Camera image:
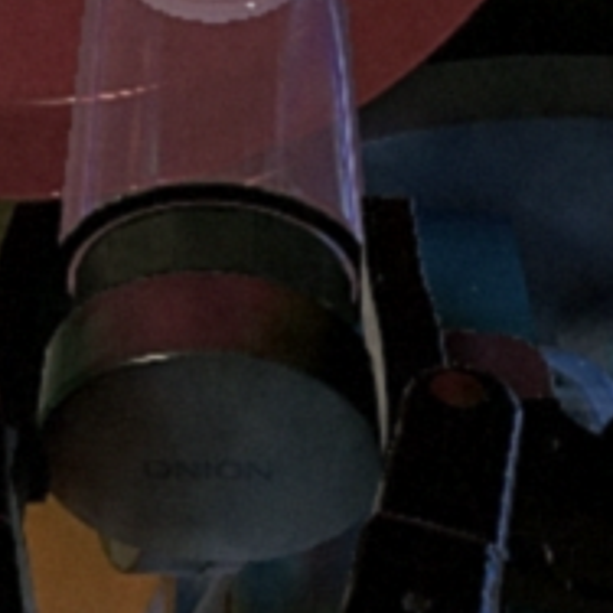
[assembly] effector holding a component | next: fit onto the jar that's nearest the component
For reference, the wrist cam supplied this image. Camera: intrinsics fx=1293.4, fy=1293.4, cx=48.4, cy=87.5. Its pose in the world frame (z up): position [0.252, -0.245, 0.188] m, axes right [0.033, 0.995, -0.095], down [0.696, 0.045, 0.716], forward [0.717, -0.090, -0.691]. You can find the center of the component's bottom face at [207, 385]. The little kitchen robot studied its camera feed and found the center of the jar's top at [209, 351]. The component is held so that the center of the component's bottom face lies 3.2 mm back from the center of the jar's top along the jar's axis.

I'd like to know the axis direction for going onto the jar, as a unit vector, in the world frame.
[0.00, 0.00, -1.00]
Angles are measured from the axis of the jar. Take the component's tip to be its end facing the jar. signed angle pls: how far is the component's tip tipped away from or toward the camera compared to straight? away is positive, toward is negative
+7°
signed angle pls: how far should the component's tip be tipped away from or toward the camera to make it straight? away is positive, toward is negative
-7°
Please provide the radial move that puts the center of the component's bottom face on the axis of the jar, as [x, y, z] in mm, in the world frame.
[-3.1, 0.0, 0.0]
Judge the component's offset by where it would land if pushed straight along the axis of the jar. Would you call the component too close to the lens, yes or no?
No
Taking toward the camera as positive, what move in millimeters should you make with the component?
3.1 mm
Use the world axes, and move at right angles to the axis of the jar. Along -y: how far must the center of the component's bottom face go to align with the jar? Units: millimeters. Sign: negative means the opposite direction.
0.0
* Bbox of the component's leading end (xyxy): [44, 269, 378, 484]
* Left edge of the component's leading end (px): [43, 377]
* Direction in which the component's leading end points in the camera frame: [0.11, -0.62, 0.77]
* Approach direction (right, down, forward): [0.09, -0.72, 0.69]
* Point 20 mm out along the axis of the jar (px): [208, 494]
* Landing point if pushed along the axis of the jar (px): [208, 364]
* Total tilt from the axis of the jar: 7°
